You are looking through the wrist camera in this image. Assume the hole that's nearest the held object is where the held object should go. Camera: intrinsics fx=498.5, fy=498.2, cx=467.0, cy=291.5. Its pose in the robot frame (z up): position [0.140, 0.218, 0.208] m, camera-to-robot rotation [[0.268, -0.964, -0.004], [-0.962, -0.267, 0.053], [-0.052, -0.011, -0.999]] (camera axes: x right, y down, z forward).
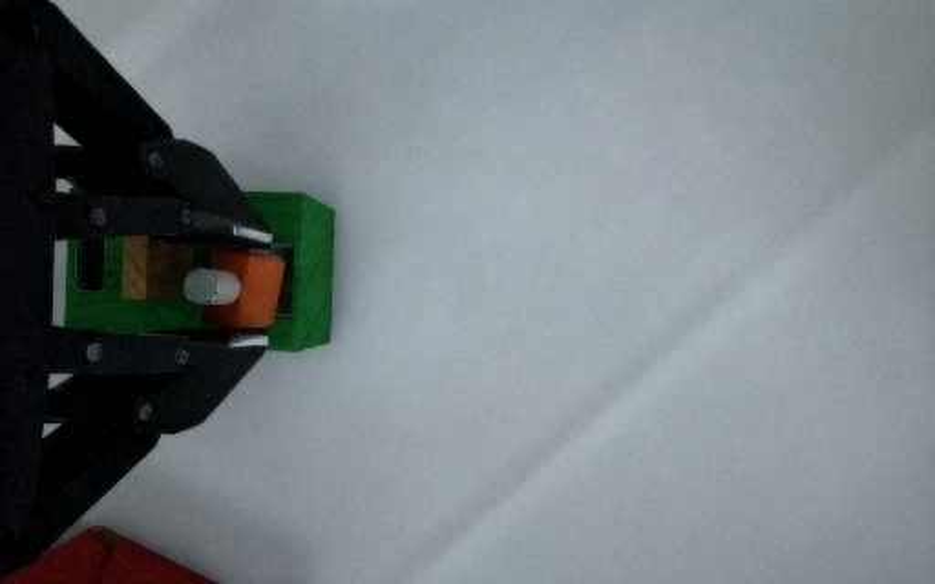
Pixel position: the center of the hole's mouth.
(268, 279)

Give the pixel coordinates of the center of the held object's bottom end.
(262, 289)

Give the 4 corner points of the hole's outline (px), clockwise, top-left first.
(247, 241), (292, 242), (290, 317), (244, 316)

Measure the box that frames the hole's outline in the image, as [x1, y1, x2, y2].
[244, 241, 292, 317]

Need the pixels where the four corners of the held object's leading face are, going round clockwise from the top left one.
(251, 253), (286, 260), (273, 325), (237, 317)

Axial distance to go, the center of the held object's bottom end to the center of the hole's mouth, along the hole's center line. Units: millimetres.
4 mm

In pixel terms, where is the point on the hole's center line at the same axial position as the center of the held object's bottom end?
(263, 279)

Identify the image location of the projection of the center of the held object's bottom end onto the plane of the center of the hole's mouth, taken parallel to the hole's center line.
(267, 289)

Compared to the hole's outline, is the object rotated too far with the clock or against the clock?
with

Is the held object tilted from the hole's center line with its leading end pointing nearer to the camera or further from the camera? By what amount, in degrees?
0°

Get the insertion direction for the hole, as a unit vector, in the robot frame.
[0.00, 0.00, -1.00]

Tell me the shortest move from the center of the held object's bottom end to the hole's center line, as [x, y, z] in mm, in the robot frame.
[3.5, 0.6, 0.0]

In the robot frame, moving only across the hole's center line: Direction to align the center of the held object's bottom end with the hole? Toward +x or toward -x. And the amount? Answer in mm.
3 mm +x

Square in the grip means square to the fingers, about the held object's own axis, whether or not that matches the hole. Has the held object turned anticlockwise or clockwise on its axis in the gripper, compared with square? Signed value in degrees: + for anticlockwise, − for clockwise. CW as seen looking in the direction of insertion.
-10

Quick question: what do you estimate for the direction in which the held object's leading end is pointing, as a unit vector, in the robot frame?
[0.00, -0.01, -1.00]

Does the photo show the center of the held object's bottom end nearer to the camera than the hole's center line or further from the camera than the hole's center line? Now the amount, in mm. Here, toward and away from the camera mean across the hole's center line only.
0 mm

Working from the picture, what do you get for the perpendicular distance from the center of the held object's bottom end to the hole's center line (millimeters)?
4
